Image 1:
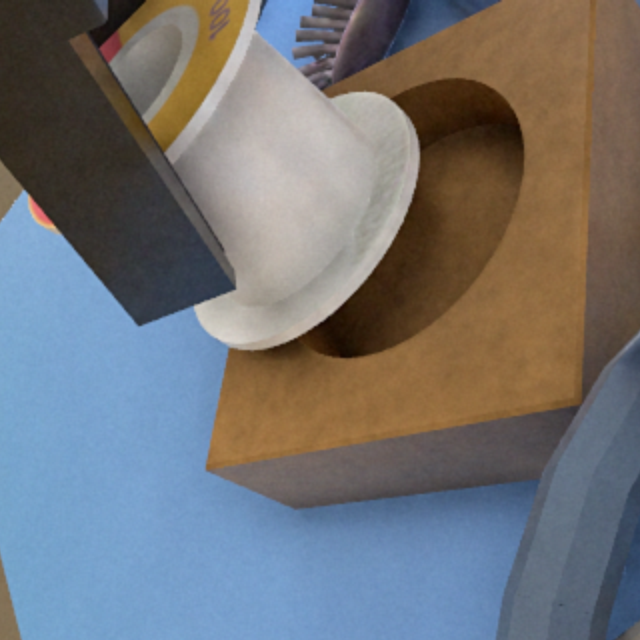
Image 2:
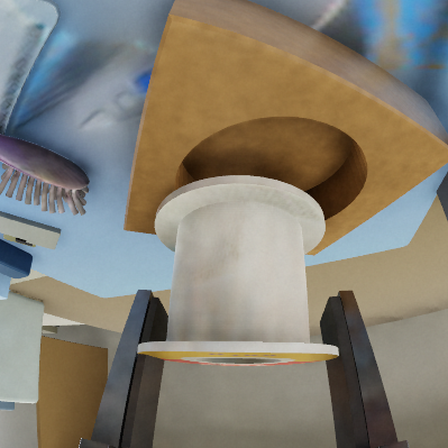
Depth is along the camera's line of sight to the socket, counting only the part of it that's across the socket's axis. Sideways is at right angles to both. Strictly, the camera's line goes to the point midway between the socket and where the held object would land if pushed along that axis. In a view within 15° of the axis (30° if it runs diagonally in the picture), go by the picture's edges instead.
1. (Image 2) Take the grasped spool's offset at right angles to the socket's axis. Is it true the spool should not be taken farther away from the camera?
Yes
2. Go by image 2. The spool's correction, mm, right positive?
10.1 mm
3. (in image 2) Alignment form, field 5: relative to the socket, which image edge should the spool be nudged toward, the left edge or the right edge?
Right edge
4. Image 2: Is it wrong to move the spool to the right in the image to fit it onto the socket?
No
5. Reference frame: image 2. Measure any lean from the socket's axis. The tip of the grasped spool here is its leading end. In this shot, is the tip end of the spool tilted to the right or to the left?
It's tilted to the right.
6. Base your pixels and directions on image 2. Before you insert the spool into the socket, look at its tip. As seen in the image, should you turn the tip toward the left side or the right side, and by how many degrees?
The left side, 4 degrees
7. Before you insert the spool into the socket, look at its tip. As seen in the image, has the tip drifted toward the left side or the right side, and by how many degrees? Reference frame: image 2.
The right side, 4 degrees
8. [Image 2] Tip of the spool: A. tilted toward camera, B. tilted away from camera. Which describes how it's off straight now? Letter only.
B
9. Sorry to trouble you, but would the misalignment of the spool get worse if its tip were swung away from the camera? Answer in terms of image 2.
Yes
